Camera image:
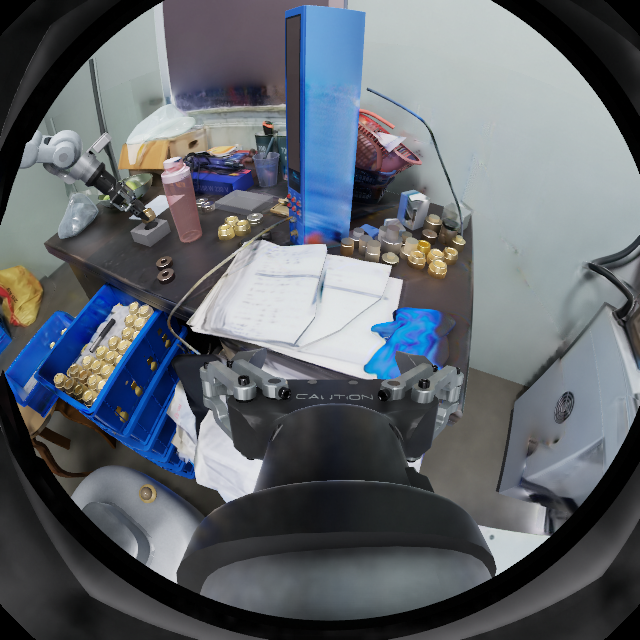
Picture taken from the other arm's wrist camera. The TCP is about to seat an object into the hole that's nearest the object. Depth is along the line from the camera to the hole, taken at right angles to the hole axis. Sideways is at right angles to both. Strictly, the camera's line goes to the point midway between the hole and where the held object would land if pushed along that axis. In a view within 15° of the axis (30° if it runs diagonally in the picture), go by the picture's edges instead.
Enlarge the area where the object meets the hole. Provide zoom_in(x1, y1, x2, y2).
zoom_in(90, 180, 190, 280)
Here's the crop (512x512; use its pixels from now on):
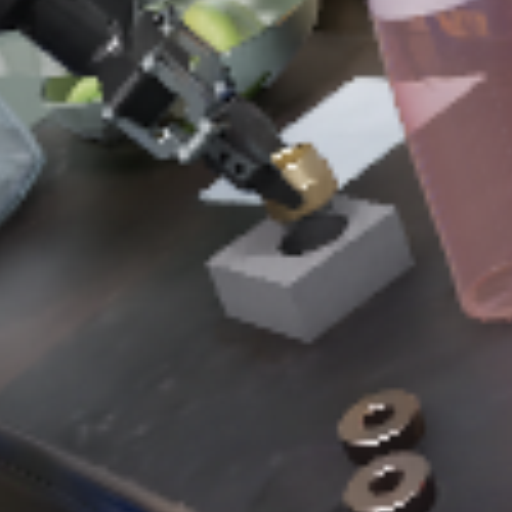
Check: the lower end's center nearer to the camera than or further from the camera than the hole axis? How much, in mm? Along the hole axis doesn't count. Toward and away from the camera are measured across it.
Hard to tell from this view: somewhere between 5 mm nearer and 24 mm further. I'd look again from closer, or from another side.
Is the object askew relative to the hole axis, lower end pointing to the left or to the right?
Right
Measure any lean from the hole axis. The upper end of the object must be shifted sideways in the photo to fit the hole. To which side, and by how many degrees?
Right, 7°
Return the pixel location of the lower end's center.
(304, 201)
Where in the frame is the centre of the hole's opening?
(313, 234)
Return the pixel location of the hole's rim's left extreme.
(278, 250)
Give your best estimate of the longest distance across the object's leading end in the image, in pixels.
76
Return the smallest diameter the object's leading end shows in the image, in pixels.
26
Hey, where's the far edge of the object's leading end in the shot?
(300, 188)
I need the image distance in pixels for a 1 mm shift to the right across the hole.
1.9
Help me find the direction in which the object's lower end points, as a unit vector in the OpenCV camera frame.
[0.10, 0.63, 0.77]
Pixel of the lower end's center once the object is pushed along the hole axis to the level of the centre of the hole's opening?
(315, 231)
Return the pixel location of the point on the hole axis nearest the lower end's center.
(302, 204)
